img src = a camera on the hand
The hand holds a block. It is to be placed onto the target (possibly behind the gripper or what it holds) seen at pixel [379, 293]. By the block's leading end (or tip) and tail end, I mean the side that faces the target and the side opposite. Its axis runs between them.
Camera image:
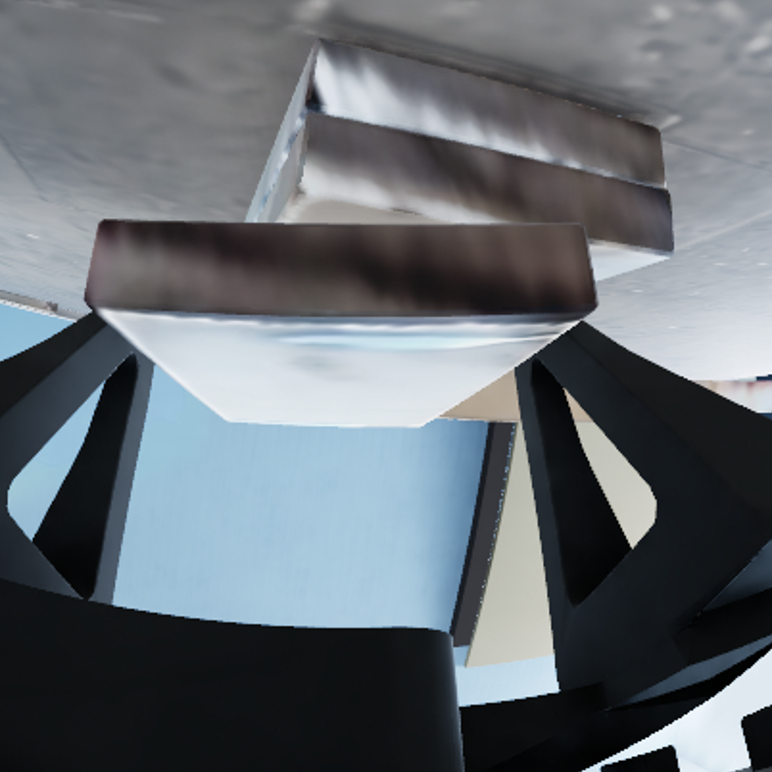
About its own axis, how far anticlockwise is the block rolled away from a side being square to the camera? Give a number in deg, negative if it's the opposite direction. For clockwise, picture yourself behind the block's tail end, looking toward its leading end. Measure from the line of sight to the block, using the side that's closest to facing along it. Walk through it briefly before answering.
Across its leading end, its midline runs from (188, 337) to (469, 344)
Square to the camera, that would run from (188, 338) to (470, 344)
So it's rolled about 1° clockwise
=> -1
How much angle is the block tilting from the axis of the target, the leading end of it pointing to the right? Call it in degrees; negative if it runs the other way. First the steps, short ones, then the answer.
Leading end at (329, 344)
10 mm back along its center line: (328, 380)
If it were straight, that would be at (324, 381)
The difference has a component of 4.1 px to the right
At about 3.77 px/mm, that's 4.1 / 3.77 = 1.1 mm
Its tail end leans asin(1.1 / 10) = 6° that way, so its leading end points to the left
=> -6
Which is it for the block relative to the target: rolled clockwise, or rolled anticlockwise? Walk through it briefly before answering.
Across its leading end, its midline runs from (188, 337) to (469, 344)
Matched to the target, that would run from (185, 330) to (459, 351)
So it's rolled about 12° anticlockwise
=> anticlockwise
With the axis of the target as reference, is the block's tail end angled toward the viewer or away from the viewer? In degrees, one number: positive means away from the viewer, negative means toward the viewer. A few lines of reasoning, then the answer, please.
If it were straight, the block would be seen about 86° from end-on
It's seen about 76° from end-on
Its tail end leans 86 - 76 = 10° toward the viewer, so its leading end points away from the viewer
=> -10
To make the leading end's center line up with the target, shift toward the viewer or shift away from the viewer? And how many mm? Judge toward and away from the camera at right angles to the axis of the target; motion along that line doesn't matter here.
Unclear from this view: somewhere between 6.0 mm away and 19.0 mm away. A closer look or another angle would help.
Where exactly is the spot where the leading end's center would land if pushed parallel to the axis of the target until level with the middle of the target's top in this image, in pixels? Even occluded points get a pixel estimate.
(337, 283)
